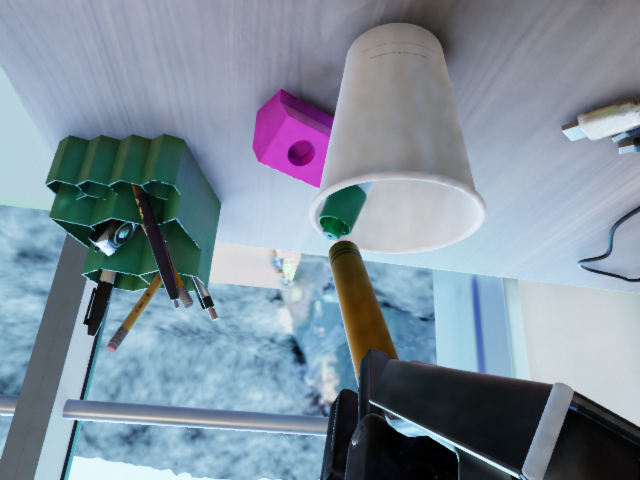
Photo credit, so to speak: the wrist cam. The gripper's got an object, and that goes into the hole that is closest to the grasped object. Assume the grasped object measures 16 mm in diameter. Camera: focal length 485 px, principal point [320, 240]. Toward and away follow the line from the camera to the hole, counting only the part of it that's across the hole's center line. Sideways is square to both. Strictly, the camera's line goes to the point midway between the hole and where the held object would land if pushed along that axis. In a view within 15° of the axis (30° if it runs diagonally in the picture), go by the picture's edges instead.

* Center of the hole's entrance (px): [301, 153]
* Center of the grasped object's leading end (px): [343, 253]
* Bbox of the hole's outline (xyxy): [287, 140, 315, 166]
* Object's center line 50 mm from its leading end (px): [360, 309]
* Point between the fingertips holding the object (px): [378, 388]
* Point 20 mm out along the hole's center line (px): [310, 168]
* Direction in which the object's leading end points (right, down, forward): [-0.09, -0.44, 0.90]
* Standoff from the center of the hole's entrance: 101.8 mm
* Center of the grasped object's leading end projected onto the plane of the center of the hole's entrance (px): [291, 157]
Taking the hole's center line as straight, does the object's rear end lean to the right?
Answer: No
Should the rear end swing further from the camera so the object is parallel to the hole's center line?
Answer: Yes
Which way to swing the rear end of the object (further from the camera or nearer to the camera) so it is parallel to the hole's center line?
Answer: Further
